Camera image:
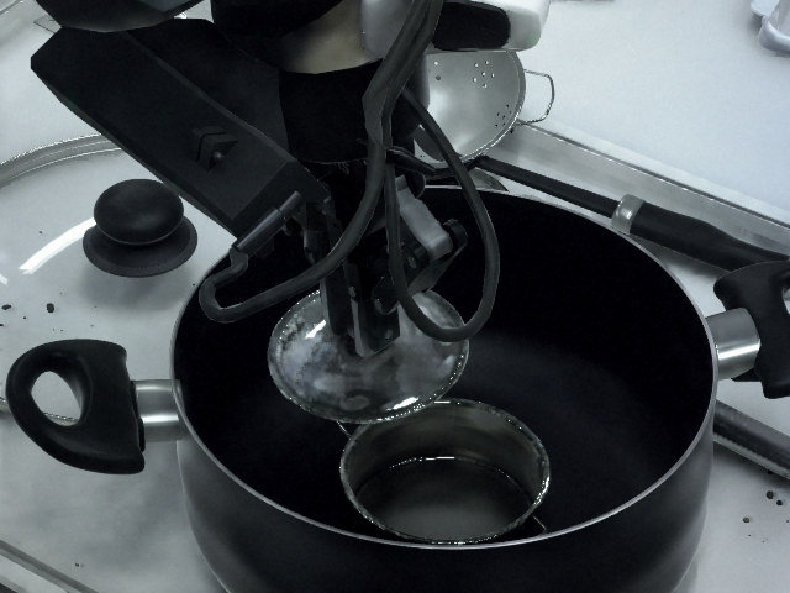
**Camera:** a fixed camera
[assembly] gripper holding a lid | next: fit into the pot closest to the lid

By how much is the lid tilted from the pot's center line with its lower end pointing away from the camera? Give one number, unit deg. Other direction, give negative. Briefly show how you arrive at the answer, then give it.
If it were straight, the lid would be seen about 49° from end-on
It's seen about 45° from end-on
Its tail end leans 49 - 45 = 4° towards the camera, so its lower end points away from the camera
=> 4
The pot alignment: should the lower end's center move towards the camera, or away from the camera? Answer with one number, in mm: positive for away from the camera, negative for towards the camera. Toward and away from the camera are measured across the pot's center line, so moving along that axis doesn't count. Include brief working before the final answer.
Lower end at x=368, y=350, pot at x=443, y=352
Gap along the axis ≈ 4.9 mm
Pushed straight in, it lands at x=368, y=359
Its miss has a component of 8.3 px towards the camera
Scale that way ≈ 1.48 px/mm
Offset = 8.3 / 1.48 = 5.6 mm
=> 5.6
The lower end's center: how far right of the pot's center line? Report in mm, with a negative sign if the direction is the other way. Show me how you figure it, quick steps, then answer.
Lower end at x=368, y=350, pot at x=443, y=352
Gap along the axis ≈ 4.9 mm
Pushed straight in, it lands at x=368, y=359
Its miss has a component of 74.9 px left
Scale that way ≈ 2.25 px/mm
Offset = 74.9 / 2.25 = 33.3 mm
=> -33.3
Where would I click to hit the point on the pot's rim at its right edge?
x=712, y=358
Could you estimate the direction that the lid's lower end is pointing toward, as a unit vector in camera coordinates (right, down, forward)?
[0.06, 0.72, 0.69]
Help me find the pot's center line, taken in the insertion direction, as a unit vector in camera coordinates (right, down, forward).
[-0.01, 0.77, 0.64]
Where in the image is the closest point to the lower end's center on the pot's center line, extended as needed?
x=443, y=344
